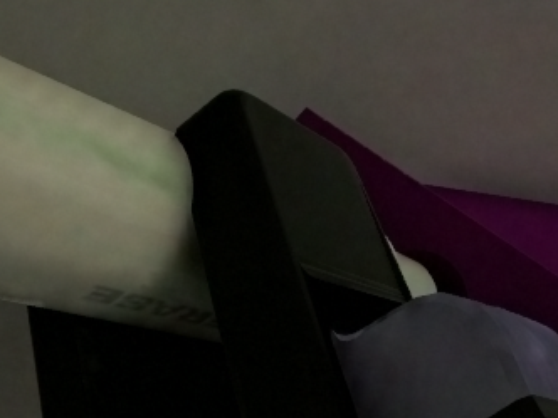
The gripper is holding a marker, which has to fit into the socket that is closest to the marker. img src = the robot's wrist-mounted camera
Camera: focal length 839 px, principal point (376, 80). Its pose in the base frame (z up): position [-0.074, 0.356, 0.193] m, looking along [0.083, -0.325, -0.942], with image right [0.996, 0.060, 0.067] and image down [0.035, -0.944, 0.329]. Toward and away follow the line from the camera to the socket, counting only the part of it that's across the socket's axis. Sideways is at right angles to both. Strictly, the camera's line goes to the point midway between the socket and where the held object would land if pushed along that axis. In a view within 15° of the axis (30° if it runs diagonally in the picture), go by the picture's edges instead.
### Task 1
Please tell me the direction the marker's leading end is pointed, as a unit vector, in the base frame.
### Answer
[0.61, -0.56, -0.56]
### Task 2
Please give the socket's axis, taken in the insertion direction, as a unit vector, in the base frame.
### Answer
[0.51, -0.74, -0.44]
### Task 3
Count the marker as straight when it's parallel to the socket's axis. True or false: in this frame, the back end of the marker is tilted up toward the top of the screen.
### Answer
False
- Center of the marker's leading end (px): (399, 306)
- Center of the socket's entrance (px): (403, 313)
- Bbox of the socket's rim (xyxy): [343, 250, 468, 382]
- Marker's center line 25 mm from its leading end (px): (287, 271)
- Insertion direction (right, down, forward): [0.44, 0.57, 0.70]
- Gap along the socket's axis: 2 mm
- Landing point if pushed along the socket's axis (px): (405, 313)
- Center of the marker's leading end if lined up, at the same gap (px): (396, 306)
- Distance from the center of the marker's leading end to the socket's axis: 0 mm
